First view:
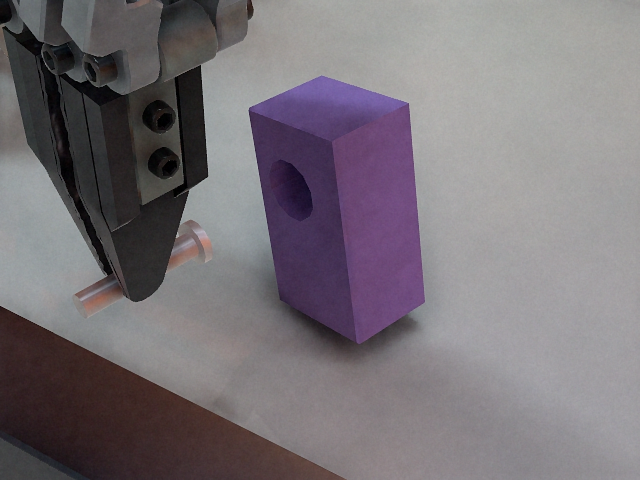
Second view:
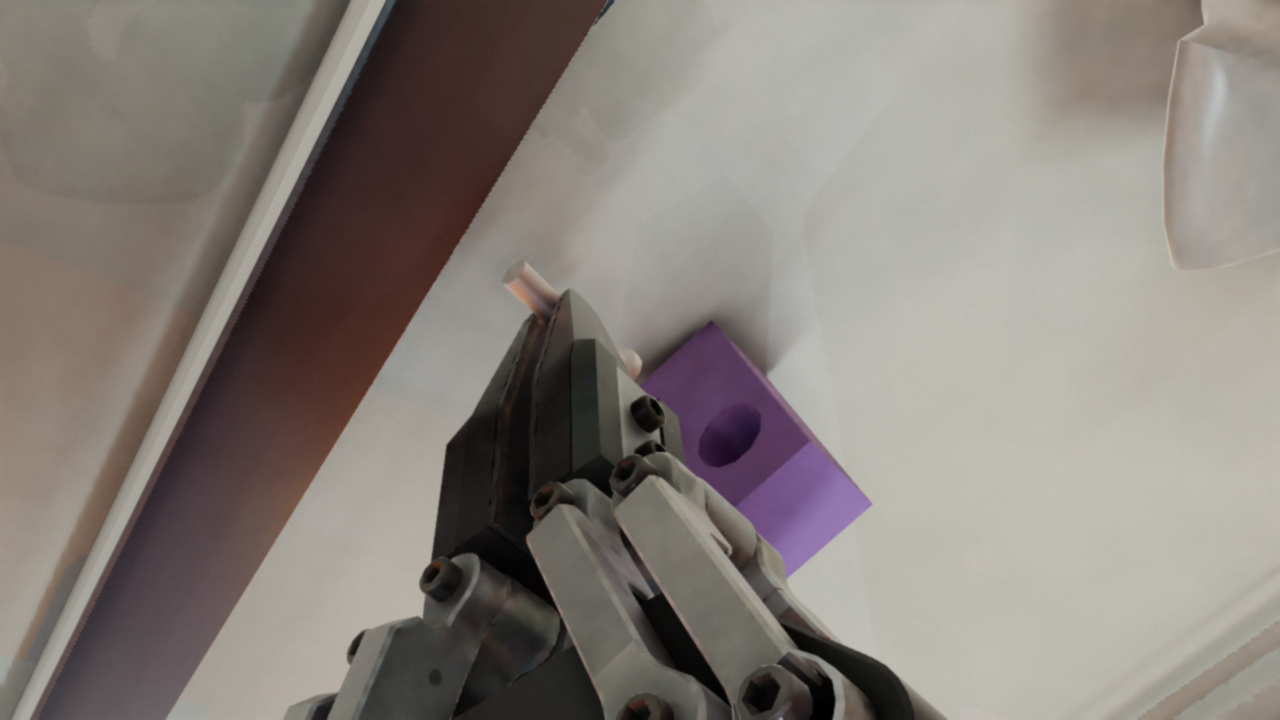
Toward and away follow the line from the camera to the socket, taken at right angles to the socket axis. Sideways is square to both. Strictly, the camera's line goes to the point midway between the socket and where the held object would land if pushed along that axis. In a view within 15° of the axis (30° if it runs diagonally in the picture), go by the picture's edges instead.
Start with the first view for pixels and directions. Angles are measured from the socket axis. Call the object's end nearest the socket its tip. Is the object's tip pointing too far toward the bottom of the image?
No
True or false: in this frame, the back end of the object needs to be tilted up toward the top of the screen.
True
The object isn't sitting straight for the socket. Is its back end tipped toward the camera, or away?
Away
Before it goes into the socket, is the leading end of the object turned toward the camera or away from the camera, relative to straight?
toward
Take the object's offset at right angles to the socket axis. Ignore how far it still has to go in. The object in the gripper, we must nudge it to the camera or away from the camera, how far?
Away from the camera, 6.5 mm.
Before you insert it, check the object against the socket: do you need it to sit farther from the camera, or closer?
Farther
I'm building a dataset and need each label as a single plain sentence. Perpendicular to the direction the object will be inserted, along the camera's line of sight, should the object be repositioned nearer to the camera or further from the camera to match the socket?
It should be repositioned further from the camera.
